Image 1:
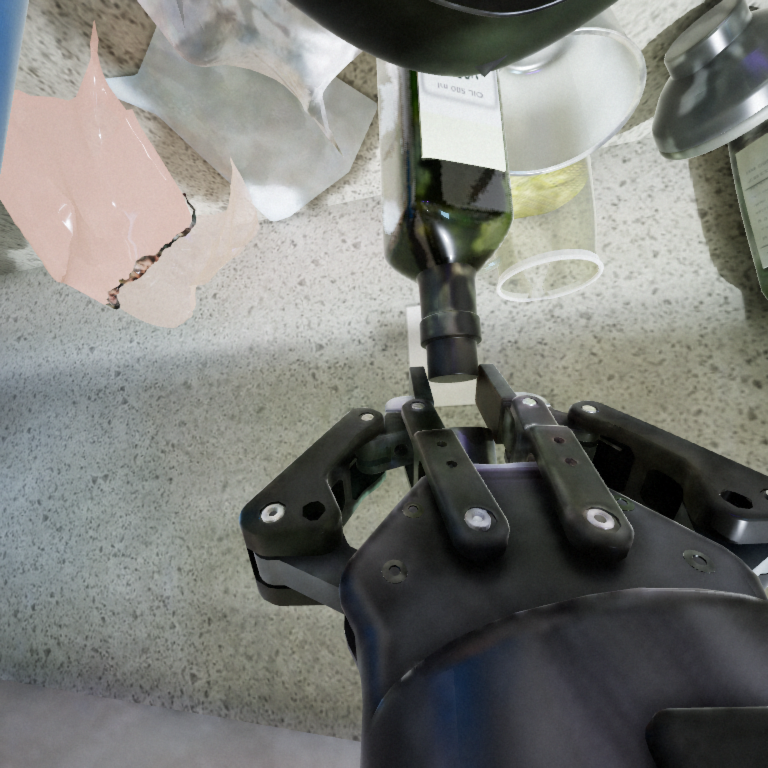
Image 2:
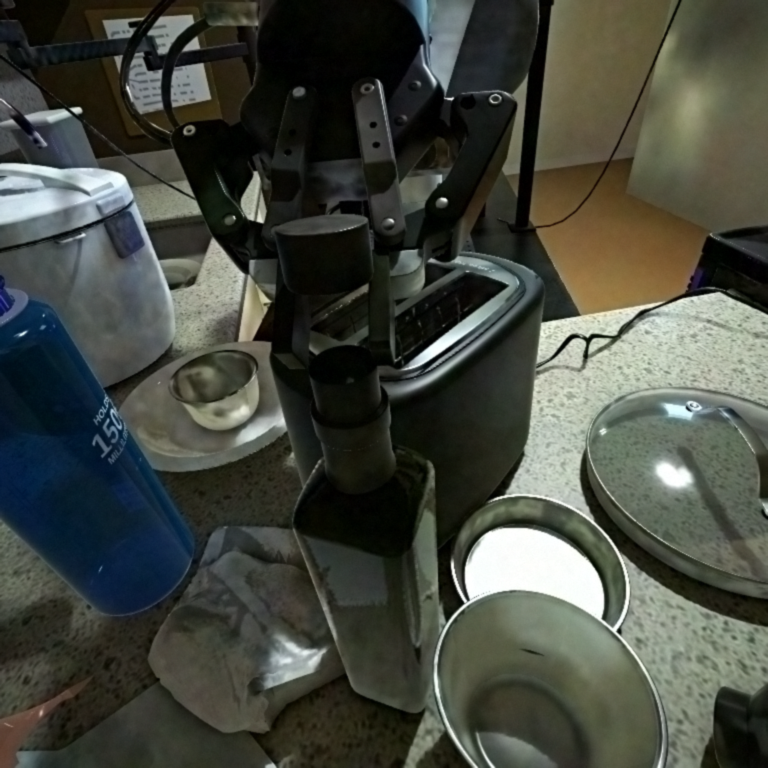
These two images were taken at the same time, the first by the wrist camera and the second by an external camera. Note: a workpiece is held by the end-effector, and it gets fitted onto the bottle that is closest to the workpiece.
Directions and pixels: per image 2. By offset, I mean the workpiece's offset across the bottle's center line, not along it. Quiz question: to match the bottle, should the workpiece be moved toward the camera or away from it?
Toward it
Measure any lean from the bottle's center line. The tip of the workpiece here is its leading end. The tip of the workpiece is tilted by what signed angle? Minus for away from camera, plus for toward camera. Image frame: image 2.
+7°
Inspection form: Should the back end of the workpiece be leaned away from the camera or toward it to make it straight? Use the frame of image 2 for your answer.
The back end should be leaned 7° toward the camera.
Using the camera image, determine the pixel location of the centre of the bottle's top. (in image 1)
(453, 379)
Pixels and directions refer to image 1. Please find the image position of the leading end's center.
(457, 432)
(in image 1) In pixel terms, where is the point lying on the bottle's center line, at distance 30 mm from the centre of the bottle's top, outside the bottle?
(457, 440)
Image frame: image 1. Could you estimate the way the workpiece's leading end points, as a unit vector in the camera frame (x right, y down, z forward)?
[-0.02, -0.96, 0.29]
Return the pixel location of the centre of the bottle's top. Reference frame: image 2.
(342, 363)
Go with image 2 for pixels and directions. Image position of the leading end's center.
(330, 281)
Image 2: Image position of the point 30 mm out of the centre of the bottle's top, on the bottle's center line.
(328, 286)
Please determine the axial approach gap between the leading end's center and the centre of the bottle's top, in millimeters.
26.1 mm
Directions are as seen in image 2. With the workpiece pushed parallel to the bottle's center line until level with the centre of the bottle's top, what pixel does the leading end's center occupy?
(341, 345)
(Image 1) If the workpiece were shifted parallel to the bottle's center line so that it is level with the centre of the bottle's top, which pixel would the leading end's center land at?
(453, 374)
